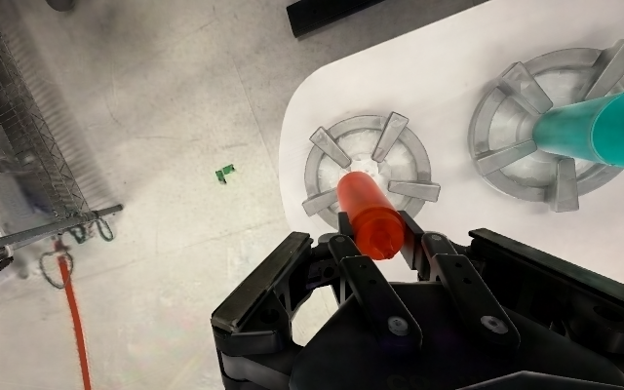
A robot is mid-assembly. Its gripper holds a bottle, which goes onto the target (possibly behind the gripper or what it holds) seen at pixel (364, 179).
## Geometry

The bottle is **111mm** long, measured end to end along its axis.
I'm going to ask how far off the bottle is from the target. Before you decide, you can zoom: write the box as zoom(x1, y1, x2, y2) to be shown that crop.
zoom(280, 160, 410, 290)
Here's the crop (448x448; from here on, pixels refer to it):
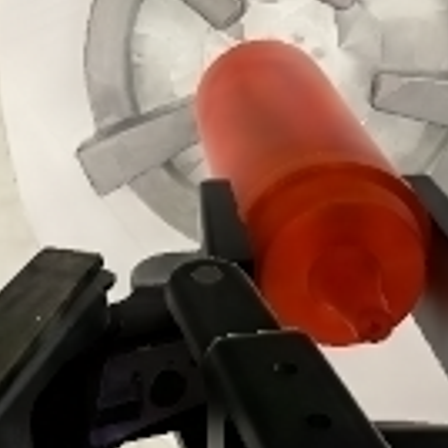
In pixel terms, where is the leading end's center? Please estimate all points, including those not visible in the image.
(261, 103)
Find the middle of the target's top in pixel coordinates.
(291, 68)
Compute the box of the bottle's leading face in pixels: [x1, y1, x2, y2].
[195, 38, 328, 165]
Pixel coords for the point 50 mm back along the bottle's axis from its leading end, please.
(295, 169)
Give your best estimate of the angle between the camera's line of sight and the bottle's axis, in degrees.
18 degrees
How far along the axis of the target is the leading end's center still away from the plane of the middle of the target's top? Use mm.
Hard to tell when looking along the axis: roughly 26 to 54 mm. A look from the side would settle it.
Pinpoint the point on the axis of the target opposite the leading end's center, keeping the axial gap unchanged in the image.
(291, 92)
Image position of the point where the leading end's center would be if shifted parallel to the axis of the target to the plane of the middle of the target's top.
(265, 78)
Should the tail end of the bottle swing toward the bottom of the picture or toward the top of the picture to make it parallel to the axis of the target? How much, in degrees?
Up, 4 degrees
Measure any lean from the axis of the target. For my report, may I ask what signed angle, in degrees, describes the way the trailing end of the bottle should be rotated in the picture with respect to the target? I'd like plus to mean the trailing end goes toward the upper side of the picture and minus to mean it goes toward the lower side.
+4°
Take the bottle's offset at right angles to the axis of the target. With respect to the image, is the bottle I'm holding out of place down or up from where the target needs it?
down
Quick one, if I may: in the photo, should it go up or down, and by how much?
Up, 3.3 mm
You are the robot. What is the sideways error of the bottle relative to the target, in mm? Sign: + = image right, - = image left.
-7.7 mm
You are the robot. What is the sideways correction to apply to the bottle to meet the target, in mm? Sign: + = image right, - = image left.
+7.7 mm
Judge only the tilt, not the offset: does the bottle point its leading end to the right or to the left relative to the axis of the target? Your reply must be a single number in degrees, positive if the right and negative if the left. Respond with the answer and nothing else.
-10
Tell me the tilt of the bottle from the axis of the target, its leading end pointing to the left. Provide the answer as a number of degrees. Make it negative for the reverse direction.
10
